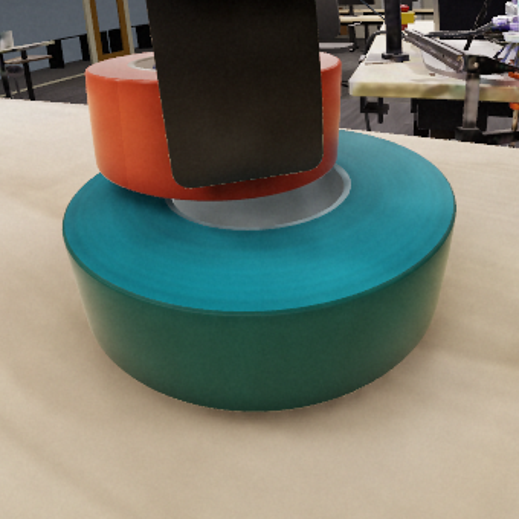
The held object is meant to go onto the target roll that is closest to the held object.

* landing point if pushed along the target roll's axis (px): (218, 156)
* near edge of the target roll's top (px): (279, 310)
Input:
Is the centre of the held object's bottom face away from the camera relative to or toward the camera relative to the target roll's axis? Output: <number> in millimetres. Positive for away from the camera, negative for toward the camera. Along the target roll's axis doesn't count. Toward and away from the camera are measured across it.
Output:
14.9
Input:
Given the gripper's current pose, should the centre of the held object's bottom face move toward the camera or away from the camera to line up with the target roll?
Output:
toward
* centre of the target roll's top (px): (257, 181)
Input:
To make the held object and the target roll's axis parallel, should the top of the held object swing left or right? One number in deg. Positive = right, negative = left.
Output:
-4
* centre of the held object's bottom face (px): (217, 148)
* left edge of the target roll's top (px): (71, 194)
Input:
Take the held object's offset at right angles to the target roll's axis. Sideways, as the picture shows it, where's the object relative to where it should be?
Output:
Too far left
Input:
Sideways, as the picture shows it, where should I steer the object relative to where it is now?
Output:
Further right
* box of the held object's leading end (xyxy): [96, 117, 337, 202]
